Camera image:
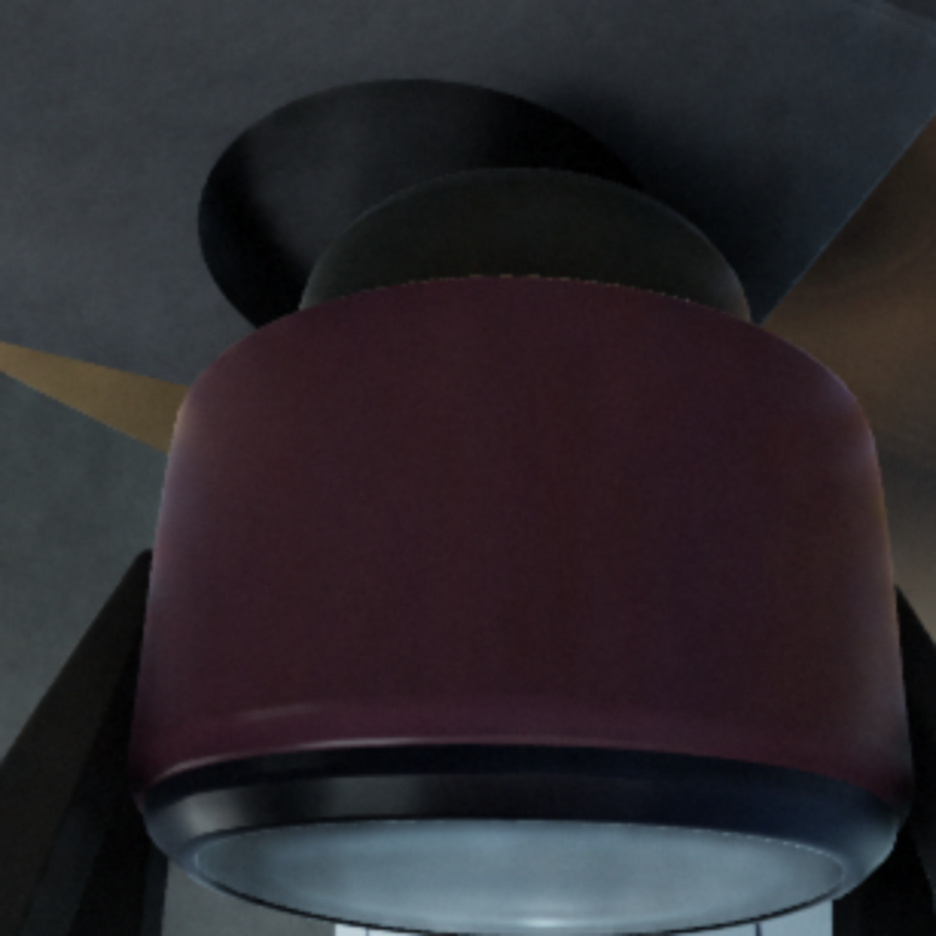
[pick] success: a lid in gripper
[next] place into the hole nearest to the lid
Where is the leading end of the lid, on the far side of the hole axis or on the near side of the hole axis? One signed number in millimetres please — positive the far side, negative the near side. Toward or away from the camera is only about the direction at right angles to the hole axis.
+4.9
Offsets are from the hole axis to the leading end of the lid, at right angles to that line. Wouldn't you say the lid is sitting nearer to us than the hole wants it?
No
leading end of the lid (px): (526, 301)
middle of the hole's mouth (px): (426, 254)
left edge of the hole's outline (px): (199, 243)
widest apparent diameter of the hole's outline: 461 px
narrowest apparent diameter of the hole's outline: 307 px
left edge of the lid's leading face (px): (319, 290)
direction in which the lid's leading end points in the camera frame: [-0.02, -0.82, 0.57]
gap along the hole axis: 1.8 mm
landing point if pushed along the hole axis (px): (526, 289)
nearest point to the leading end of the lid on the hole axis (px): (425, 267)
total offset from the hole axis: 12.3 mm
